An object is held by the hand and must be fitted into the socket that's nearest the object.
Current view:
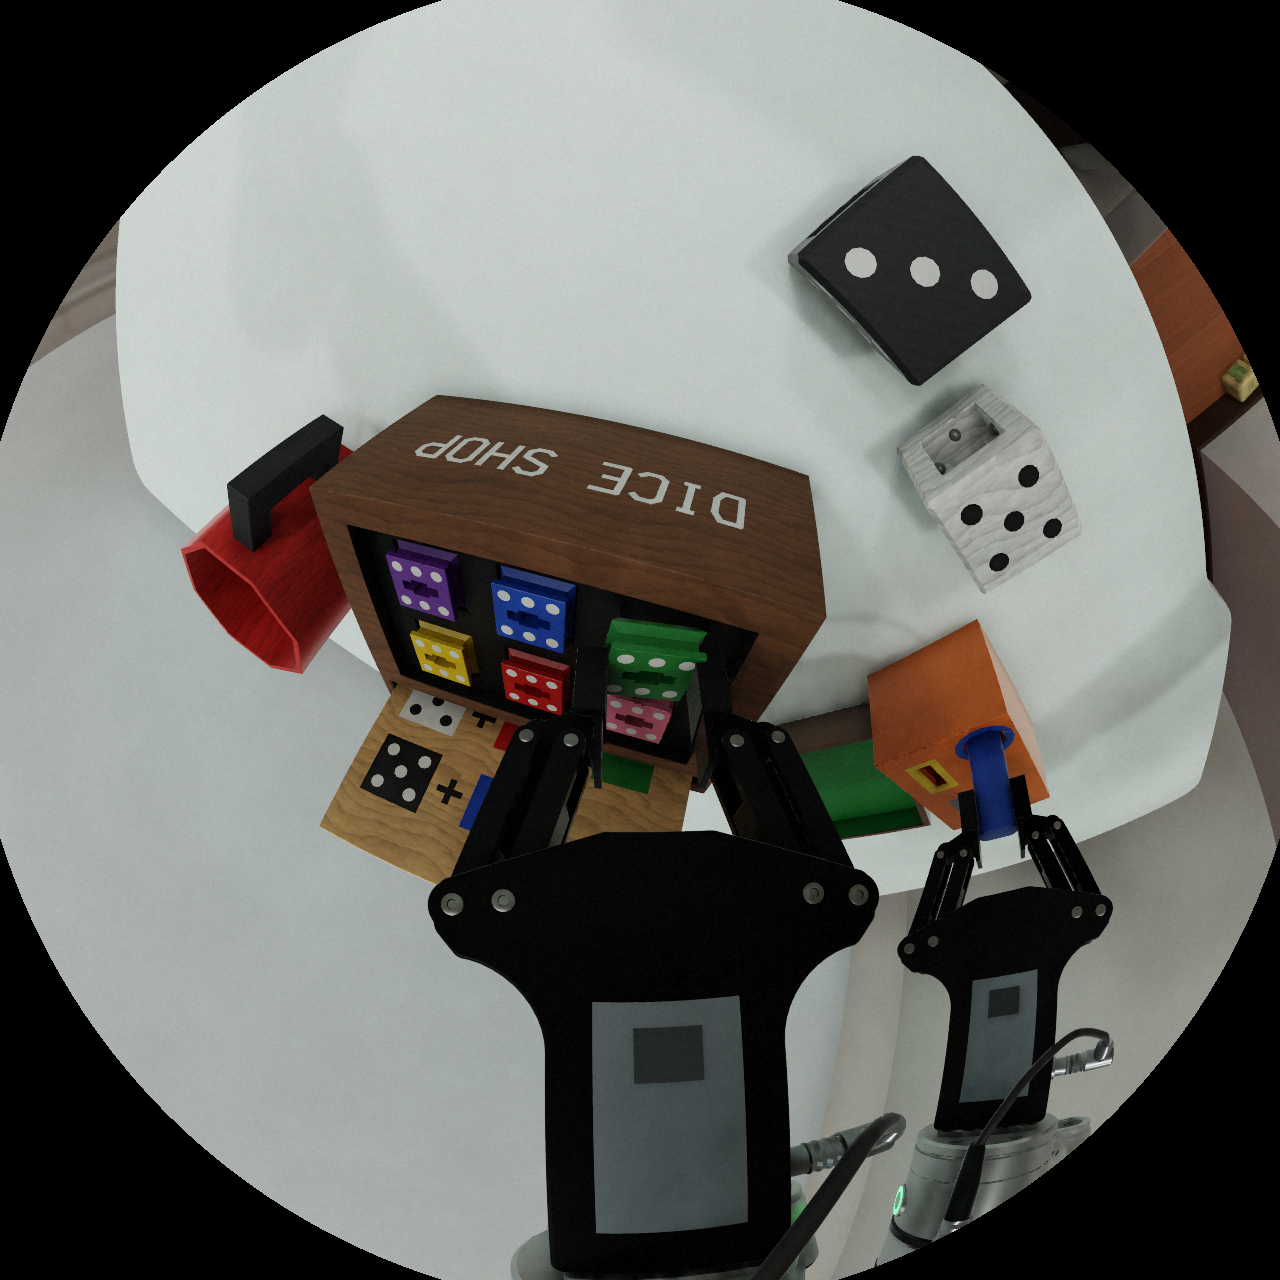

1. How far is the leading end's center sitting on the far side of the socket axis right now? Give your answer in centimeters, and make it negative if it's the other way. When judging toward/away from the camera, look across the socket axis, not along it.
-1.14
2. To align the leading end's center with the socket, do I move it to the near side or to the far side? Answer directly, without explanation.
Far side
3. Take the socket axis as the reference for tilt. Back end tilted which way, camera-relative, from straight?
Away from the camera.
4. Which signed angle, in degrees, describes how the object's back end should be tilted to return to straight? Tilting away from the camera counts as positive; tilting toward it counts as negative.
-6.2°
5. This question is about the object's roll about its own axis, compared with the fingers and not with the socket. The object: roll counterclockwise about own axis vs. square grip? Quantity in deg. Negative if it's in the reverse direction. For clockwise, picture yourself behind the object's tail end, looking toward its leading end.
-10.0
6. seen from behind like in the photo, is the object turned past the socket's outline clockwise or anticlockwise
clockwise
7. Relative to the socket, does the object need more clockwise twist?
No.
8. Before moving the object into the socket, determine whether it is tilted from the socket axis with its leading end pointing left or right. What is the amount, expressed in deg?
14.1° left
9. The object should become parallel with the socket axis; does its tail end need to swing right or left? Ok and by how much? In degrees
14.1° left
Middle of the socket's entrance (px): (657, 639)
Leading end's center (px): (648, 644)
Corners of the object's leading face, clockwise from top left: (614, 613), (702, 626), (676, 670), (600, 661)
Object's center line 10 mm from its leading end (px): (649, 674)
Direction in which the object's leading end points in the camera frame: [0.00, -0.83, 0.56]
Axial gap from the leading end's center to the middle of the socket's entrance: 1.29 cm
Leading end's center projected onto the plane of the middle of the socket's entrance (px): (657, 613)
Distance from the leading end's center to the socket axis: 1.16 cm
